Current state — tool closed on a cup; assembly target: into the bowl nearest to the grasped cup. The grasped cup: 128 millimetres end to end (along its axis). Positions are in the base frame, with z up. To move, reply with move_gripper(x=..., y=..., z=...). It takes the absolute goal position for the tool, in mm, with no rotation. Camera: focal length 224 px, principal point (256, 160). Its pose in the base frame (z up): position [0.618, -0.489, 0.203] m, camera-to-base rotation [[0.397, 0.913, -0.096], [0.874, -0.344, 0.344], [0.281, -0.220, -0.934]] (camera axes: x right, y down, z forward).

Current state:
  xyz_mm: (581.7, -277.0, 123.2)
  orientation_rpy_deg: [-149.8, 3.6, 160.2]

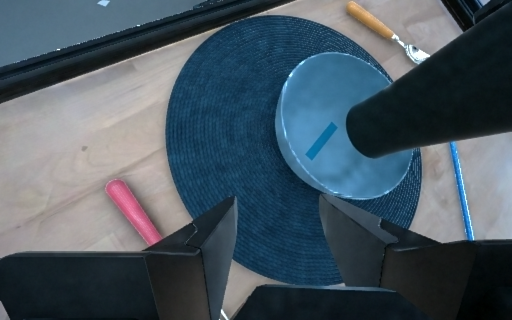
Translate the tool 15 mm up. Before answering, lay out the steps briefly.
Now at (581.7, -277.0, 123.2)
Move by (0.0, 0.0, 15.0)
x: 581.7 + 0.0 = 581.7
y: -277.0 + 0.0 = -277.0
z: 123.2 + 15.0 = 138.2
=> move_gripper(x=581.7, y=-277.0, z=138.2)
